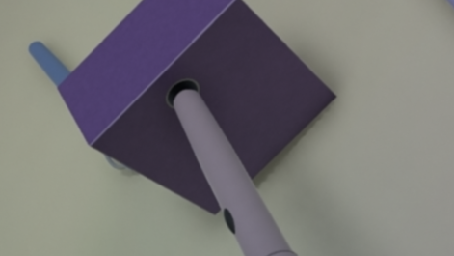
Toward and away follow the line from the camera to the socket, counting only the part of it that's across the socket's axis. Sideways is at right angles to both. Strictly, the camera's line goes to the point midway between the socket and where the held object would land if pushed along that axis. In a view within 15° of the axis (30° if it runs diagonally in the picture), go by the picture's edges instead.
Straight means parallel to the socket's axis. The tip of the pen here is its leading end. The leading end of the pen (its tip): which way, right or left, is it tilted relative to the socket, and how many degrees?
Right, 5°
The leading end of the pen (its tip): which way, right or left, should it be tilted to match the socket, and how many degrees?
Left, 5°
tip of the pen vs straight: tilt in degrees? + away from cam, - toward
+9°
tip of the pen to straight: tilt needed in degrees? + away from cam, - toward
-9°
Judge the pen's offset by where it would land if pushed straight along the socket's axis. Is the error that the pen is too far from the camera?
No
